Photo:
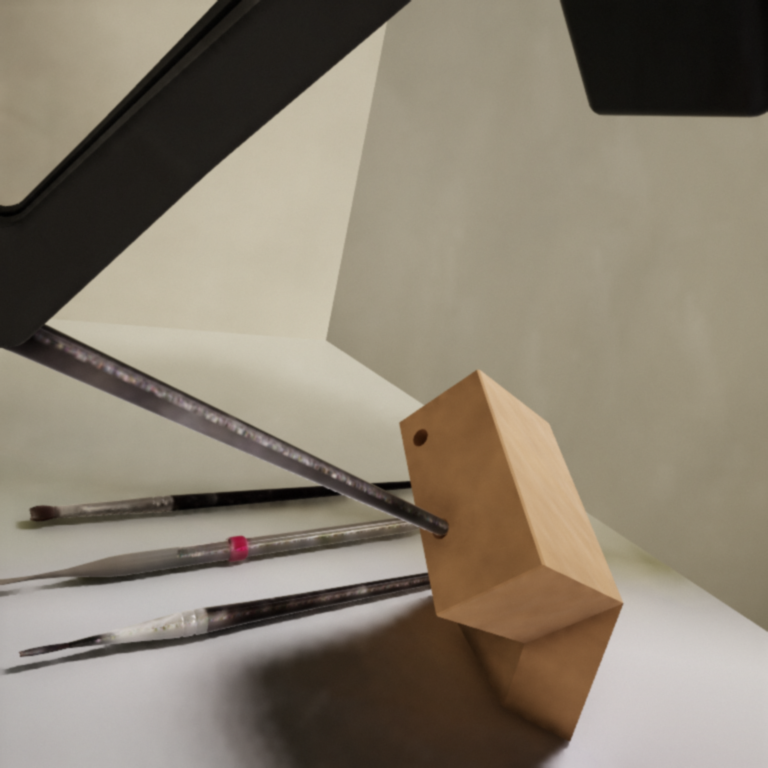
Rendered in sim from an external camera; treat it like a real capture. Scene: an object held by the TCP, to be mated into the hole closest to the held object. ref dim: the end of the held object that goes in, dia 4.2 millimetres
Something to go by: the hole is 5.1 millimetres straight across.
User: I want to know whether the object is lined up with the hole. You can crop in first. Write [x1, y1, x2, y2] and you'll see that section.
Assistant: [320, 440, 490, 610]
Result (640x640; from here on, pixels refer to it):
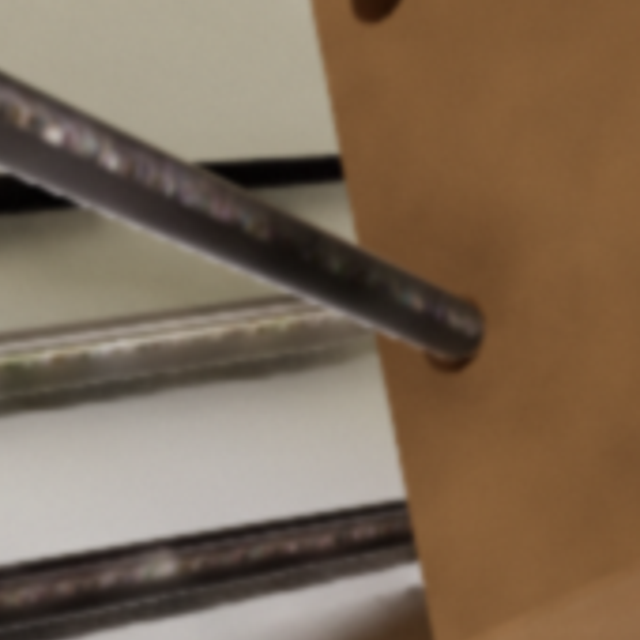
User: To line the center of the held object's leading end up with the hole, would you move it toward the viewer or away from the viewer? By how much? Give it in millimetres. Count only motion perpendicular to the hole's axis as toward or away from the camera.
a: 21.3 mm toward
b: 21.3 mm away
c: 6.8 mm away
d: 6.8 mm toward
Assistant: c
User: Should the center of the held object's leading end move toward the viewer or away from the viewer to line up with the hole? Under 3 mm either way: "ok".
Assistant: away
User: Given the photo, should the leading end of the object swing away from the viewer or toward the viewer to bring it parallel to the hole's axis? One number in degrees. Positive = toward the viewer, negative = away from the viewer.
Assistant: 1
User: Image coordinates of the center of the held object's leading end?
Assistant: (471, 336)
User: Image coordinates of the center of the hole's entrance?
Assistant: (453, 334)
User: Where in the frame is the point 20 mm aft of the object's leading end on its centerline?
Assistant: (256, 237)
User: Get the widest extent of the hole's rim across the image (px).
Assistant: 80
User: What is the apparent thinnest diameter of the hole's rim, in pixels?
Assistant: 60
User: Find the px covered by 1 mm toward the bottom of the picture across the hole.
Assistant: 15.7
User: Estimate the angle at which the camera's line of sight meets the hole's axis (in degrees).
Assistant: 42
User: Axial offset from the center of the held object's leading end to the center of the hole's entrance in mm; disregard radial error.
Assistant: 6.0 mm
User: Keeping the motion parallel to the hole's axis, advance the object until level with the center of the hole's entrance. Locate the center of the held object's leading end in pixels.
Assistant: (530, 363)
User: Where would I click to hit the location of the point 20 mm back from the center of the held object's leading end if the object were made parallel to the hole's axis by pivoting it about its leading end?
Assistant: (252, 235)
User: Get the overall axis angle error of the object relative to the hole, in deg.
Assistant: 1
